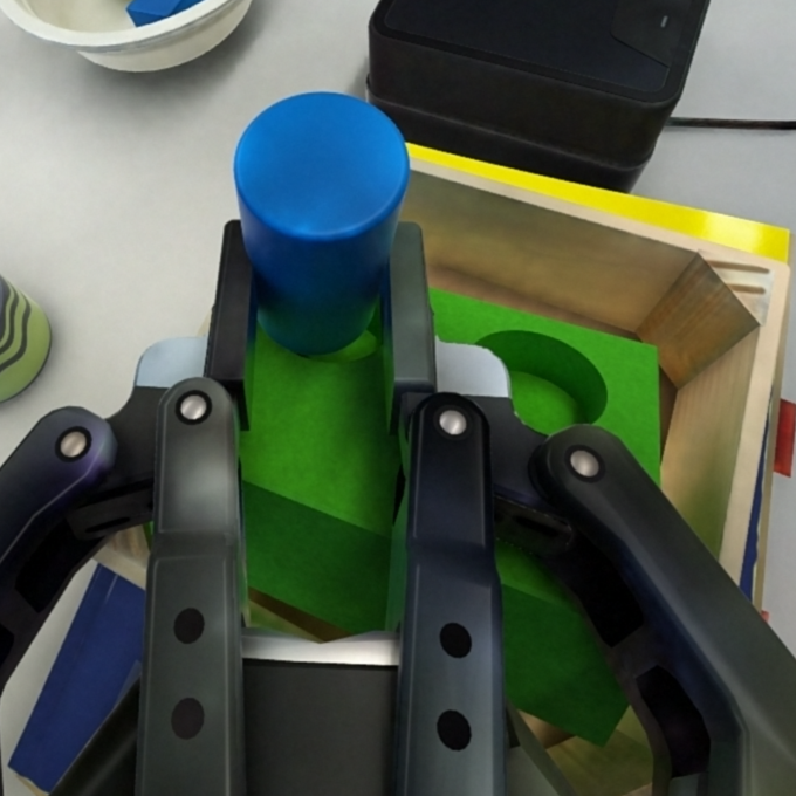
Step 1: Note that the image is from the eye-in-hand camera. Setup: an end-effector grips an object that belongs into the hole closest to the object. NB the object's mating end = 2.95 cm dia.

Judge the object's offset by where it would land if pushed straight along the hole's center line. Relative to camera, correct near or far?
Far

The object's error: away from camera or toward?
Toward the camera.

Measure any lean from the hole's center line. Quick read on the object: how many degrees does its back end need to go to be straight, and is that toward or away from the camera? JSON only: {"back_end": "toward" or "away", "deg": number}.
{"back_end": "away", "deg": 28}

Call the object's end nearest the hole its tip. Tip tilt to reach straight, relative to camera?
28° toward the camera.

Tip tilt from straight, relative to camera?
28° away from the camera.

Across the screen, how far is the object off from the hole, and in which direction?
4 mm to the left

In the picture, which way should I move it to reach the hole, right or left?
right

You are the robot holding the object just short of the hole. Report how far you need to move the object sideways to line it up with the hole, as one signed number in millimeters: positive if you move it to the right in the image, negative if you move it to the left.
+4 mm
